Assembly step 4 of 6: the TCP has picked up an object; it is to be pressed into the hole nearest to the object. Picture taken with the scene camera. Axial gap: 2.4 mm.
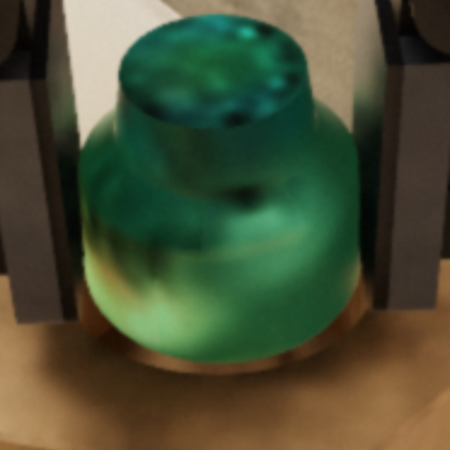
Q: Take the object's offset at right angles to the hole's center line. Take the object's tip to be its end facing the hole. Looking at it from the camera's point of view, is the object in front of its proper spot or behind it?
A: front
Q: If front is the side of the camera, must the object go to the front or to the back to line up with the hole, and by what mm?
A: To the back, 1.8 mm.
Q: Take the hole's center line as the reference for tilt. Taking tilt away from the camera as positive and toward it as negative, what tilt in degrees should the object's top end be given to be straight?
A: +8°
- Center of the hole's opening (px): [217, 272]
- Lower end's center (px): [222, 264]
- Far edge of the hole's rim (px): [215, 187]
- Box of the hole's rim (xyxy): [61, 187, 373, 373]
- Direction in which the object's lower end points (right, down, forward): [0.07, 0.84, 0.54]
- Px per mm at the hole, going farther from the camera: 5.1
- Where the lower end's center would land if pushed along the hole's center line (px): [223, 282]
